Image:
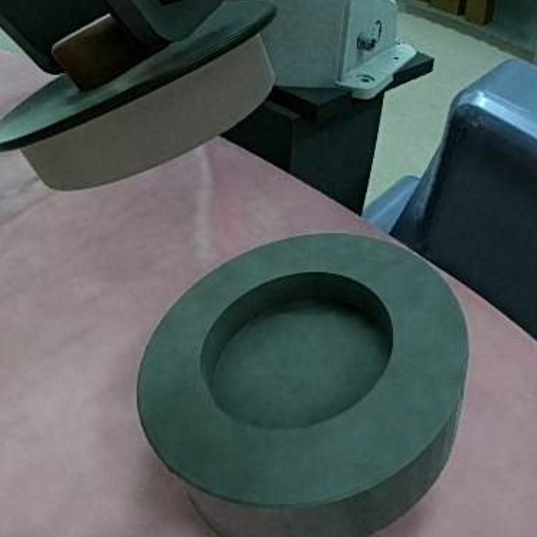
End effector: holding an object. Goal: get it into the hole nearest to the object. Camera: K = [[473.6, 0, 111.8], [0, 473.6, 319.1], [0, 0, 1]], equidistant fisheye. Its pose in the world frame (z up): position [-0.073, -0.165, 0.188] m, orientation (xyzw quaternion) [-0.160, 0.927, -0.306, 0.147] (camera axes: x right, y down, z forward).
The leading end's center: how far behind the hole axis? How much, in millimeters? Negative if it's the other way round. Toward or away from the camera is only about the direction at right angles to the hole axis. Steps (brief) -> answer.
Leading end at [154, 119], hole at [293, 340]
Gap along the axis ≈ 79.6 mm
Pushed straight in, it lands at [267, 369]
Its miss has a component of 17.8 px toward the viewer
Scale that way ≈ 2.52 px/mm
Offset = 17.8 / 2.52 = 7.1 mm
So: -7.1
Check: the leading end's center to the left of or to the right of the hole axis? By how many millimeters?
10.3 mm left
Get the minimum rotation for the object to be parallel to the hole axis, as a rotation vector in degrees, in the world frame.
[-1, 0, 0]
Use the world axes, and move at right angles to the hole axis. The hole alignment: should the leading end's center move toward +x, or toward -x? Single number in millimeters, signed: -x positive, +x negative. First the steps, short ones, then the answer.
Move to the right ≈ 10.3 mm, along [-0.84, -0.45, 0.29]
Move away from the viewer ≈ 7.1 mm, along [0.41, -0.89, -0.19]
x: 10.3 × -0.84 + 7.1 × 0.41 = -5.7 mm
So: 5.7
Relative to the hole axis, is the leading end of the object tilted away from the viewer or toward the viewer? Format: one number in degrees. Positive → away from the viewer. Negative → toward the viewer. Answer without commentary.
-1
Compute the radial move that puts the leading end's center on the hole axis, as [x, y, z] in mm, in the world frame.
[-5.7, -11.0, 1.7]
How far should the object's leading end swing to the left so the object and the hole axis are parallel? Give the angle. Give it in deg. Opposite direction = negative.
0
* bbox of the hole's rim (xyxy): [199, 272, 393, 429]
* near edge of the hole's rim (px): [323, 421]
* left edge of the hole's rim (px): [200, 375]
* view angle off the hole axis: 43°
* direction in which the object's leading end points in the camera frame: [0.46, 0.68, 0.57]
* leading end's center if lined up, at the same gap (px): [196, 90]
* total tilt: 1°
